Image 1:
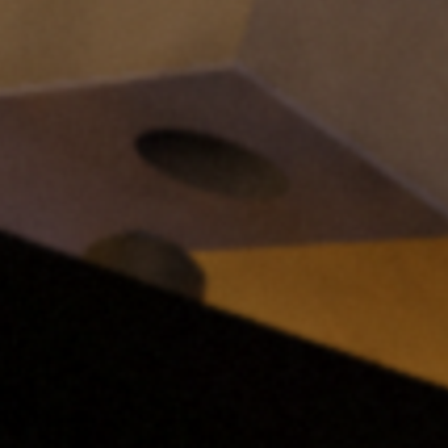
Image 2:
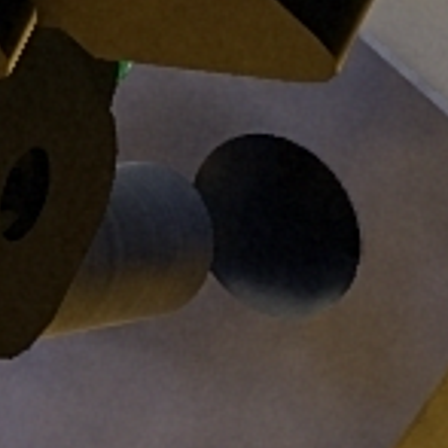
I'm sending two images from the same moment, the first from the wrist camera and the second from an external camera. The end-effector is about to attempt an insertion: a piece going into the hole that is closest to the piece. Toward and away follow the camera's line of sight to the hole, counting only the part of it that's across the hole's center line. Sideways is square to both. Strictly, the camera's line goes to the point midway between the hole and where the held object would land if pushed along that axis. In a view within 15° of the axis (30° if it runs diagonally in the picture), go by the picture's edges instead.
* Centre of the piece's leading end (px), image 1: (147, 258)
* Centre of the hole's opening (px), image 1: (211, 165)
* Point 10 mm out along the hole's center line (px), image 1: (176, 279)
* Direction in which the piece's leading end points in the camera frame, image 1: [0.22, -0.77, 0.60]
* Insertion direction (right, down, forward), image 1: [0.30, -0.88, 0.36]
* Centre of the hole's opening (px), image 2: (274, 226)
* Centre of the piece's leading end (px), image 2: (156, 237)
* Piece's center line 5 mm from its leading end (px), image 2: (117, 244)
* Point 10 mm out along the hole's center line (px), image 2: (195, 279)
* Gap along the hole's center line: 10 mm
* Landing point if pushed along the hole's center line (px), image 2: (234, 187)
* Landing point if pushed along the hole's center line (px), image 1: (182, 144)

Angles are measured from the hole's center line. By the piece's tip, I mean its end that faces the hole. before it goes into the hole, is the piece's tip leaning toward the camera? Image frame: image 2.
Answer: no

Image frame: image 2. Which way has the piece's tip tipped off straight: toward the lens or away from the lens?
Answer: Away from the lens, by 11°.

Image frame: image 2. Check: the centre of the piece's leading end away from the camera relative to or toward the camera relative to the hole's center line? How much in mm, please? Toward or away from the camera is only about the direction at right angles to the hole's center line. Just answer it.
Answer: Away, 1 mm

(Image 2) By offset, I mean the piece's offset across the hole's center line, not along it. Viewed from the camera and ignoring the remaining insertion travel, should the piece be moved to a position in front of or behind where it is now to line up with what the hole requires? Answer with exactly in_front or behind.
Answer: in_front

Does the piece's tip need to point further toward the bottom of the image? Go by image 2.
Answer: No

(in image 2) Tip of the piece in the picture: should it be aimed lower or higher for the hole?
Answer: higher

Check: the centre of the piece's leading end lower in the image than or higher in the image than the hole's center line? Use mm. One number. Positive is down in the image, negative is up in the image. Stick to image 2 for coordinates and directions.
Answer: -4
